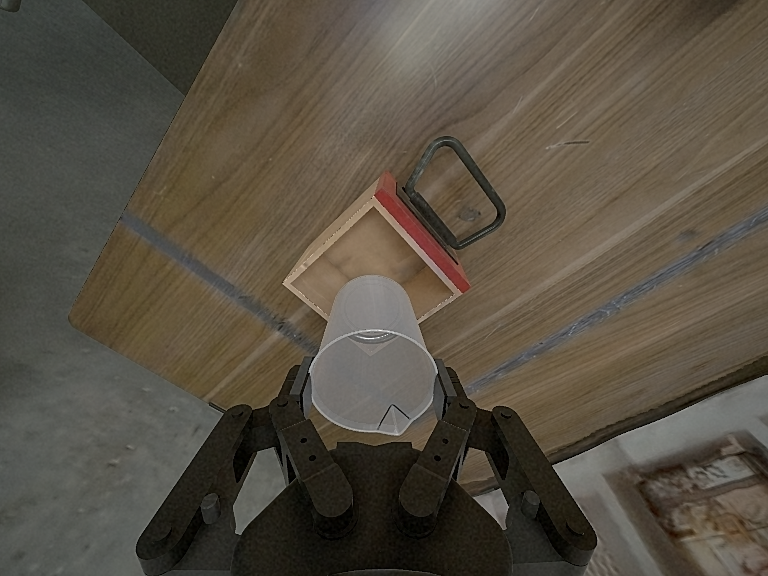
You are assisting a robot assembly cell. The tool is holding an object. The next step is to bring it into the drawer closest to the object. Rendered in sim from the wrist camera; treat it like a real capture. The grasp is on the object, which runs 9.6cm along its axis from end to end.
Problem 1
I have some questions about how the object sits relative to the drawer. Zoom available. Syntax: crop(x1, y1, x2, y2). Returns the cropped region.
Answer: crop(140, 140, 440, 440)
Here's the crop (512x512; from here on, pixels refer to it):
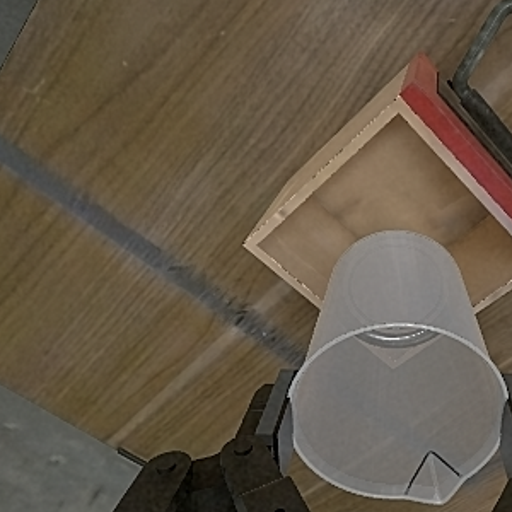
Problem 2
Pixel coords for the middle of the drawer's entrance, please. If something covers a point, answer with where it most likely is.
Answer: [396, 254]
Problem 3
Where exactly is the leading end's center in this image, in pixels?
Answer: [396, 287]
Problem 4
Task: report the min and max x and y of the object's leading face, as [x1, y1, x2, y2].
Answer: [337, 232, 453, 336]
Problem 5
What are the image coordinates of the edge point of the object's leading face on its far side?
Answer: [389, 336]
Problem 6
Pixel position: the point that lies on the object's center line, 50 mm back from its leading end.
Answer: [397, 342]
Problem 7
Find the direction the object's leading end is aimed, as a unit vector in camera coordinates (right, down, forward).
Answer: [-0.05, -0.40, 0.91]
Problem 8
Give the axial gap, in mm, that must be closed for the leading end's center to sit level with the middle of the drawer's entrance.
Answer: 7.1 mm
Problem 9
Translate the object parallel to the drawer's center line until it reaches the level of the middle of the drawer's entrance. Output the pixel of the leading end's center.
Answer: [397, 279]
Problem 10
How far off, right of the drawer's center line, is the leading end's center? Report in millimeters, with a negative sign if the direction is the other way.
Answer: +2.5
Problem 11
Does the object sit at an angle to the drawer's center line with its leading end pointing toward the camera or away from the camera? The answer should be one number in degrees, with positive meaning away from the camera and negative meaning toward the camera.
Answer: +7
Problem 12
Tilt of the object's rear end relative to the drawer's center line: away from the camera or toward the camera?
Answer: toward
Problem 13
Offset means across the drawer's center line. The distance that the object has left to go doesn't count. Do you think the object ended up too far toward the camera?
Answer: No
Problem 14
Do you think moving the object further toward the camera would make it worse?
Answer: No
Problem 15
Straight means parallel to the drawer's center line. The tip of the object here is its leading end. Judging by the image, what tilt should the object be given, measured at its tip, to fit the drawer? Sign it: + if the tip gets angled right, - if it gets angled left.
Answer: 4°
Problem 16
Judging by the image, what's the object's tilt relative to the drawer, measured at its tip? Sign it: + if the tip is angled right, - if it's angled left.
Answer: -4°
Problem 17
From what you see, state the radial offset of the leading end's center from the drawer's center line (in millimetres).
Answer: 15.3 mm
